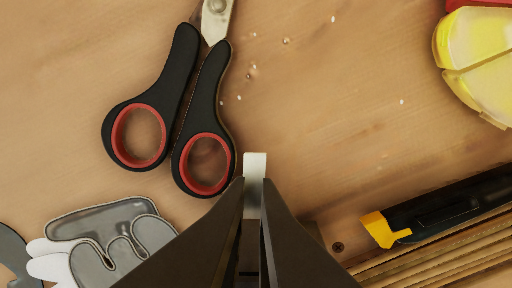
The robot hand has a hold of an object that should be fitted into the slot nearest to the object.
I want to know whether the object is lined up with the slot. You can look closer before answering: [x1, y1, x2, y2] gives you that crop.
[140, 98, 330, 288]
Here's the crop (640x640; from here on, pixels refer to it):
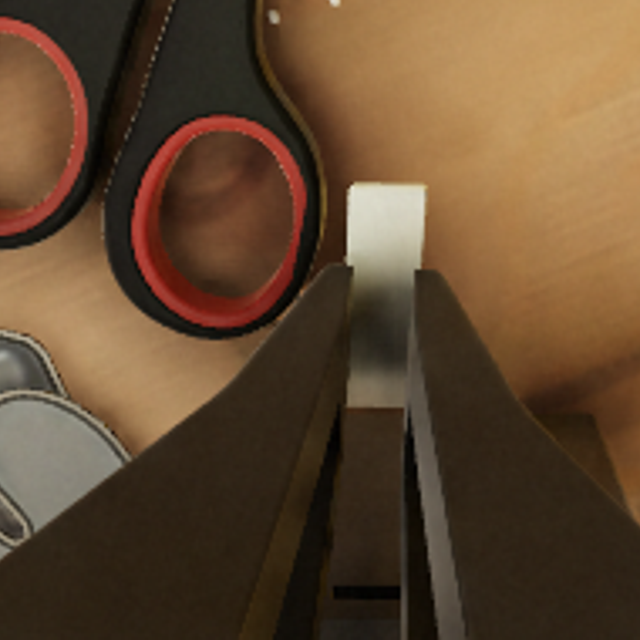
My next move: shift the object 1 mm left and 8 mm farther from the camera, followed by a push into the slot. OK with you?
No. That move goes the wrong way. Swing the object's tail end 3 deg left and 13 deg farther from the camera, pivoting on its leading end. Move the object 1 mm left and 8 mm closer to the camera. Then slide it straight in.
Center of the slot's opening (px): (371, 592)
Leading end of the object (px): (376, 404)
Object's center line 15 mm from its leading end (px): (380, 300)
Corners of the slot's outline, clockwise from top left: (332, 585), (412, 585), (412, 599), (330, 599)
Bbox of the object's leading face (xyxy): [340, 398, 411, 410]
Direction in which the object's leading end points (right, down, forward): [-0.04, 0.90, 0.43]
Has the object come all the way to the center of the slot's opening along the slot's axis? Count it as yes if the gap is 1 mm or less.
No
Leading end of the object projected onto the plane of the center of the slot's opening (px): (378, 547)
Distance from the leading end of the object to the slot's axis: 8 mm
